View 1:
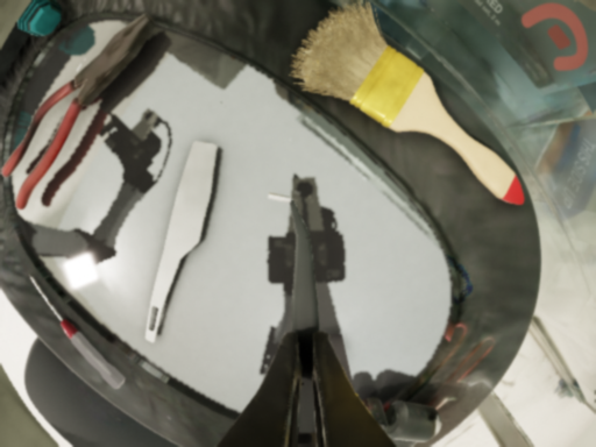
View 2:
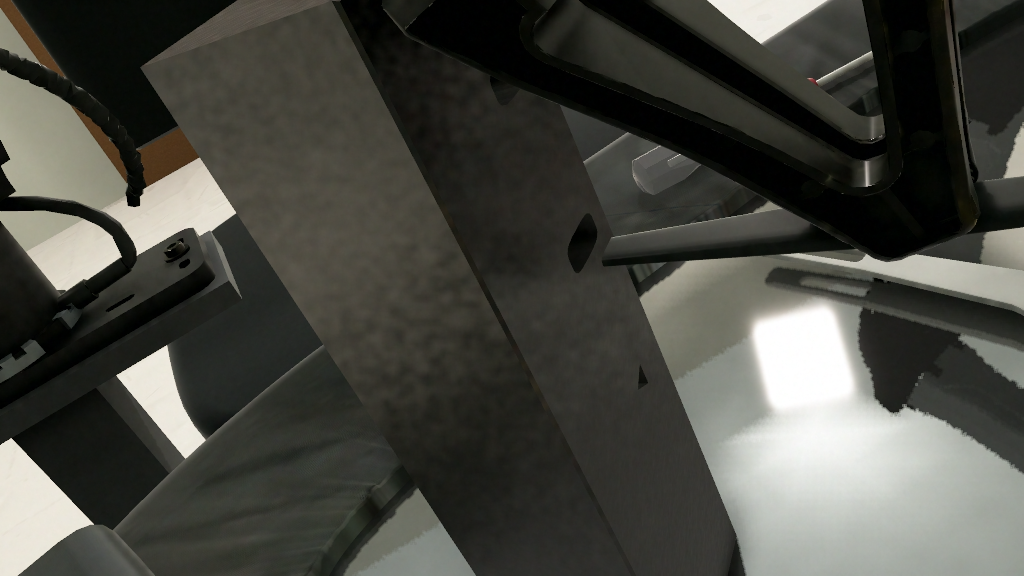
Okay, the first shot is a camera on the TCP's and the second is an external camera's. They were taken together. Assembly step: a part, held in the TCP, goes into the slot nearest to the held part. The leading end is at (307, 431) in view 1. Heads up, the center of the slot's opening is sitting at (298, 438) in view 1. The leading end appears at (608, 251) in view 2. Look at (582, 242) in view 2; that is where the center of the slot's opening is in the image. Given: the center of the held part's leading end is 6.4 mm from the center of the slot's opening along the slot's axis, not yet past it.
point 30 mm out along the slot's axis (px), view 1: (297, 395)
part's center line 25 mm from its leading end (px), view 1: (306, 393)
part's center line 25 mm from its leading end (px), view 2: (754, 233)
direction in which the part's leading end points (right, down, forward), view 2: [-0.86, 0.09, 0.51]
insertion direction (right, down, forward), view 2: [-0.85, 0.09, 0.52]
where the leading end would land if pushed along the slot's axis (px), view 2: (575, 255)
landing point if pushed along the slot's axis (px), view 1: (307, 439)
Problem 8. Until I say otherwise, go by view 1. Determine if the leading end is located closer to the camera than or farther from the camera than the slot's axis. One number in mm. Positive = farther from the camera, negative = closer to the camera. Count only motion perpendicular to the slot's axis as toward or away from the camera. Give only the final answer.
0
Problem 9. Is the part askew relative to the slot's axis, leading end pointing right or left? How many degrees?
1° right
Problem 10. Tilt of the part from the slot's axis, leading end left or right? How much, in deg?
1° right
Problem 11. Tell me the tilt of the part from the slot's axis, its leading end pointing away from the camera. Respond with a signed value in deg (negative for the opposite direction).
-1
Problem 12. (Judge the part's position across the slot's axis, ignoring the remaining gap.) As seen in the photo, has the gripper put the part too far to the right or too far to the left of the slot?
It has put it too far to the right.
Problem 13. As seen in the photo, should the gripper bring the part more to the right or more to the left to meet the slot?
It should bring it more to the left.
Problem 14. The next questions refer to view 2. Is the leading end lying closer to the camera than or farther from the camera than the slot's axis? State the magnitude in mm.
4 mm closer
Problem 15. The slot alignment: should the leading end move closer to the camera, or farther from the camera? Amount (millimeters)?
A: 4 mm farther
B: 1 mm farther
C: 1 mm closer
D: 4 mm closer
A
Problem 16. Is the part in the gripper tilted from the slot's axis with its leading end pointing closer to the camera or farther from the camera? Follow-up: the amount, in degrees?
1° closer
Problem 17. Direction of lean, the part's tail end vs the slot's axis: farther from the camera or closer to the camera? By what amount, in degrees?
1° farther
